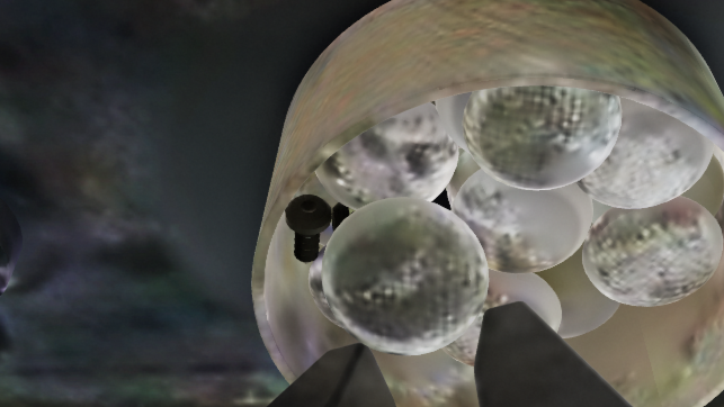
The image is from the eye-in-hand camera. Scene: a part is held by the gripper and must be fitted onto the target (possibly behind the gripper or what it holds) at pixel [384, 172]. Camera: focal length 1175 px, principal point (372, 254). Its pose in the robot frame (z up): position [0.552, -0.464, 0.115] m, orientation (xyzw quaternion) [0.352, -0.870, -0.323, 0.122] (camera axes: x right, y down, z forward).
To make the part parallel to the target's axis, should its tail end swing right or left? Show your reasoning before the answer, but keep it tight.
Leading end at (405, 274)
10 mm back along its center line: (395, 314)
If it were straight, that would be at (405, 349)
The difference has a component of 10.6 px left
At about 11.46 px/mm, that's 10.6 / 11.46 = 0.9 mm
Its tail end leans asin(0.9 / 10) = 5° that way, so its leading end points right
Answer: right
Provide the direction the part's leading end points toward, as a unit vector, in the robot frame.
[-0.31, 0.19, -0.93]
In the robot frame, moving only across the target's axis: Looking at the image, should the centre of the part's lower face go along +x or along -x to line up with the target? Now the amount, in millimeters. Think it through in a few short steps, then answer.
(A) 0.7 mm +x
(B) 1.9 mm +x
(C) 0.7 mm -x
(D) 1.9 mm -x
Move right ≈ -2.1 mm, along [-0.72, -0.70, 0.00]
Move to the far side ≈ -0.6 mm, along [-0.70, 0.72, 0.00]
x: -2.1 × -0.72 + -0.6 × -0.7 = 1.9 mm
Answer: B
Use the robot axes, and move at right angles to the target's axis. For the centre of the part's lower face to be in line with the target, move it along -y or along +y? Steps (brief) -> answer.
Move right ≈ -2.1 mm, along [-0.72, -0.70, 0.00]
Move to the far side ≈ -0.6 mm, along [-0.70, 0.72, 0.00]
y: -2.1 × -0.7 + -0.6 × 0.72 = 1.0 mm
Answer: +y
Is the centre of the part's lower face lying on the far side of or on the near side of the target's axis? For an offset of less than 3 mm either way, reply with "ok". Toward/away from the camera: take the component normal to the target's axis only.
ok
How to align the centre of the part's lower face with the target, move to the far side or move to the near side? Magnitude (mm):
near side, 0.6 mm
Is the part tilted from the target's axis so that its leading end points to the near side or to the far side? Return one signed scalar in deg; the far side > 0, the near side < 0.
+21
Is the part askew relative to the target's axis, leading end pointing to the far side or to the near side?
far side
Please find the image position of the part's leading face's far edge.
(401, 350)
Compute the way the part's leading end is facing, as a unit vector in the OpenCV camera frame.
[0.11, -0.33, 0.94]
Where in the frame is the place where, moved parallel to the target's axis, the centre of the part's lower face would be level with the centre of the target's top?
(404, 177)
